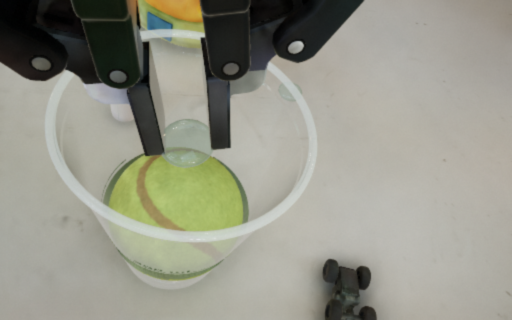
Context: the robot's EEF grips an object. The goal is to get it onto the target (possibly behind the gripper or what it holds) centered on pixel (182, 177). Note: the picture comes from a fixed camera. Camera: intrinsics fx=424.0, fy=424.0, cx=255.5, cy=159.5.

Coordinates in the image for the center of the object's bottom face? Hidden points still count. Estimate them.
(187, 147)
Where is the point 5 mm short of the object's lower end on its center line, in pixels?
(186, 139)
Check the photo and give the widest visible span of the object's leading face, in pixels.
53 px
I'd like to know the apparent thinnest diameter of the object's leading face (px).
43 px
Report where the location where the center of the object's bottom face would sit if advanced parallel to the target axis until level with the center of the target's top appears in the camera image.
(182, 184)
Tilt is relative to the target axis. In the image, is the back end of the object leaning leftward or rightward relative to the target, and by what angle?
Leftward, 10°
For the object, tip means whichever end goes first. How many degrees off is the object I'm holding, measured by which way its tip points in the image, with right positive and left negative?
10°
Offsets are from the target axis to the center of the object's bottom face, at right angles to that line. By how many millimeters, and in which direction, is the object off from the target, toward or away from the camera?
3 mm toward the camera
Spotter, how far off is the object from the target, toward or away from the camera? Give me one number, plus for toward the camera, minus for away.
+3 mm
